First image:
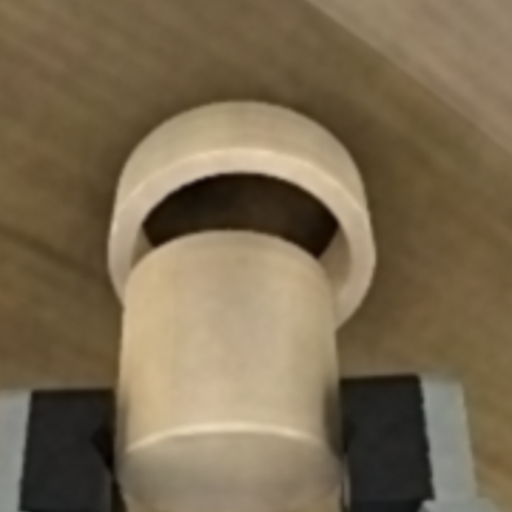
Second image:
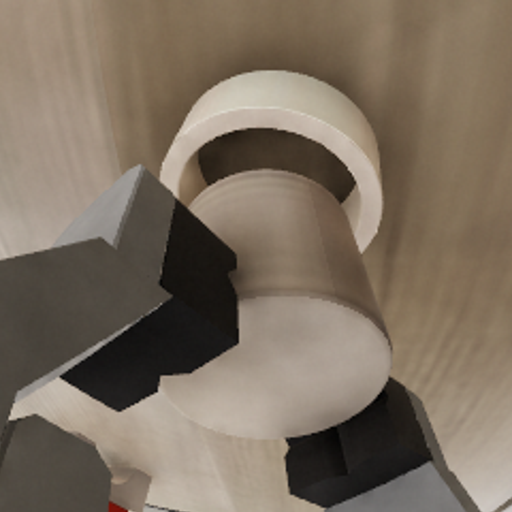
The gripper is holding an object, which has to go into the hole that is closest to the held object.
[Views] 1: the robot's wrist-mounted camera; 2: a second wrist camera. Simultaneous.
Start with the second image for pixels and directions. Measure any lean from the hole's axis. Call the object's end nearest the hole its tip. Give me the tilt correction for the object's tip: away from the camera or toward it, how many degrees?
Toward the camera, 10.0°
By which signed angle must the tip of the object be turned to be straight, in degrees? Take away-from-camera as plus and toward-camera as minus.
-10.0°
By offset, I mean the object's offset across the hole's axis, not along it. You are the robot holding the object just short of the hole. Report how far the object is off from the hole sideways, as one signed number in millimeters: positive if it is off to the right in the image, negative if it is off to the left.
+0.8 mm
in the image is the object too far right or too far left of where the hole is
too far right
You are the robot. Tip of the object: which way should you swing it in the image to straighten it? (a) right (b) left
a
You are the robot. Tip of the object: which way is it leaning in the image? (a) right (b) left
b
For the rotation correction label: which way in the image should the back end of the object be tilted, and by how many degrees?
Left, 8.6°
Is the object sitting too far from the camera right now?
Yes
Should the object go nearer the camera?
Yes
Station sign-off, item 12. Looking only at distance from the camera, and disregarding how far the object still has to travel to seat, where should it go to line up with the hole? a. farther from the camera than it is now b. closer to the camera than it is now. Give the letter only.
b
